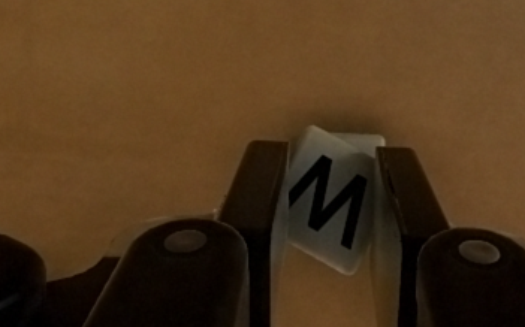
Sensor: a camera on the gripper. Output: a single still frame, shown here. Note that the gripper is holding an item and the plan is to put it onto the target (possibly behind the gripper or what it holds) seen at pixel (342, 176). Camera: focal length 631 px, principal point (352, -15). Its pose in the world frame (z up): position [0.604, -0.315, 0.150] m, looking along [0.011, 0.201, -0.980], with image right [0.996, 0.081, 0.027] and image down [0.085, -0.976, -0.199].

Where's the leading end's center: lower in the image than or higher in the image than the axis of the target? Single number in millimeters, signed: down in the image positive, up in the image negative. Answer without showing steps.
0.4
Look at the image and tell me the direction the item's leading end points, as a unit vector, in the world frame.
[-0.02, -0.02, -1.00]
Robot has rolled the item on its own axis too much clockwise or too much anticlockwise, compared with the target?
clockwise
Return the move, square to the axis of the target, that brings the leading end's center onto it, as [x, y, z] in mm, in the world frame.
[2.4, 0.6, 0.0]
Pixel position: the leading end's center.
(329, 196)
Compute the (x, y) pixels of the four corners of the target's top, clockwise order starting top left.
(302, 131), (386, 135), (383, 223), (296, 219)
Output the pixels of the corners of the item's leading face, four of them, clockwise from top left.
(308, 122), (402, 173), (351, 274), (255, 220)
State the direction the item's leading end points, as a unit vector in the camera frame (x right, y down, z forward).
[-0.05, 0.21, 0.98]
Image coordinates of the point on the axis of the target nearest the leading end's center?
(344, 194)
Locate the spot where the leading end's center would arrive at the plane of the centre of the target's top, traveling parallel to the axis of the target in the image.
(331, 178)
